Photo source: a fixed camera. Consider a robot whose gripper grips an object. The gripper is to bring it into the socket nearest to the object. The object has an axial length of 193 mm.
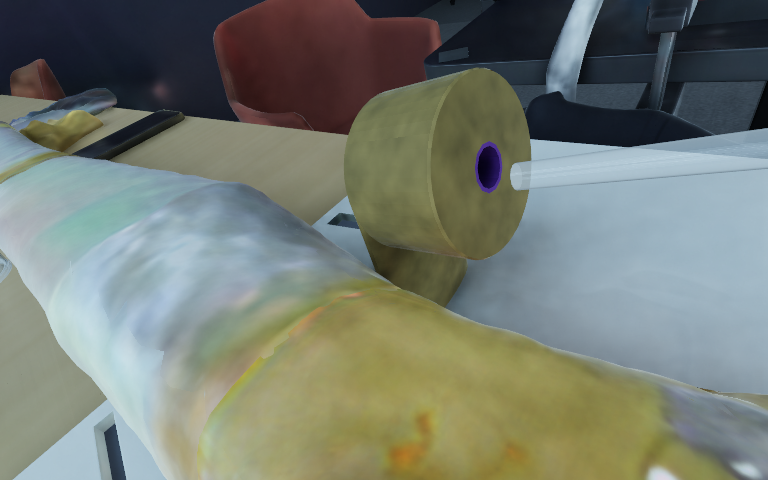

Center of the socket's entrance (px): [489, 167]
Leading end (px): [516, 176]
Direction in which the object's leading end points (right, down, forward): [-0.72, -0.01, 0.69]
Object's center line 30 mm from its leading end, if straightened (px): [689, 172]
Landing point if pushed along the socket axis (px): [491, 177]

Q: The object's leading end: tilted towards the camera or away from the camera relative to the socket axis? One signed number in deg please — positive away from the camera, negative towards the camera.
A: -3

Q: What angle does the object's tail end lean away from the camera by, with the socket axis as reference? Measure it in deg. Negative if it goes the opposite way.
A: 3

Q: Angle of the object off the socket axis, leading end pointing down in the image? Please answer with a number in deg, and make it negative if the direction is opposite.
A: 5

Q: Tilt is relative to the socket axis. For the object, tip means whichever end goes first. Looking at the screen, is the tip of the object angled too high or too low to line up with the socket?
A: Too low
